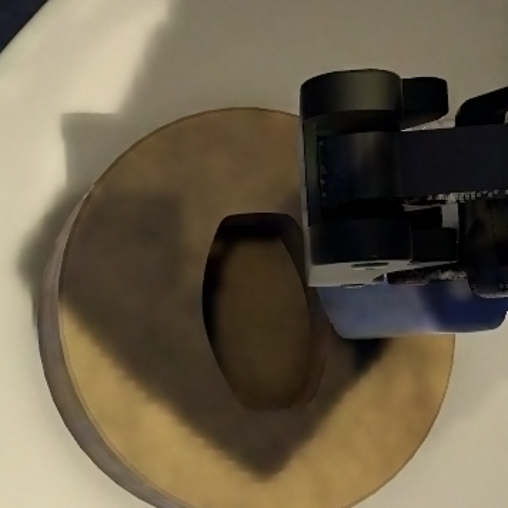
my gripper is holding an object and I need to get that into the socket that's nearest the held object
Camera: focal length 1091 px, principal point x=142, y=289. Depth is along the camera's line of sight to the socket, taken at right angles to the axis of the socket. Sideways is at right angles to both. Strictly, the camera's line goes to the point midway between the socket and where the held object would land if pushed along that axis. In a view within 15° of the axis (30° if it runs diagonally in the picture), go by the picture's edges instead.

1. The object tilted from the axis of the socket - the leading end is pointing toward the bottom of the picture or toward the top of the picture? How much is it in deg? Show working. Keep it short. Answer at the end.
Leading end at x=360, y=248
30 mm back along its center line: x=429, y=233
If it were straight, that would be at x=421, y=219
The difference has a component of 16.1 px toward the bottom of the picture
At about 4.5 px/mm, that's 16.1 / 4.5 = 3.6 mm
Its rear end leans asin(3.6 / 30) = 7° that way, so its leading end points toward the top of the picture
Answer: up, 7°
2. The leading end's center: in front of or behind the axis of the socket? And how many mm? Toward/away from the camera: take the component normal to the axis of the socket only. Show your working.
Leading end at x=360, y=248, socket at x=267, y=309
Gap along the axis ≈ 5.0 mm
Pushed straight in, it lands at x=351, y=252
Its miss has a component of 100.3 px away from the viewer
Scale that way ≈ 3.63 px/mm
Offset = 100.3 / 3.63 = 27.6 mm
Answer: behind, 27.6 mm
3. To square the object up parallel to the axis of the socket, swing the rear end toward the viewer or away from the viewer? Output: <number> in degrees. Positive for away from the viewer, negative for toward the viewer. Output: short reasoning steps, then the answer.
If it were straight, the object would be seen about 29° from end-on
It's seen about 31° from end-on
Its rear end leans 31 - 29 = 2° away from the viewer, so its leading end points toward the viewer
Answer: -2
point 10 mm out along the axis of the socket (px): x=283, y=302
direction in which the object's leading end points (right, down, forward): [-0.33, 0.08, 0.94]
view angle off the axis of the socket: 24°
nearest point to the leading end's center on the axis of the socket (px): x=275, y=305
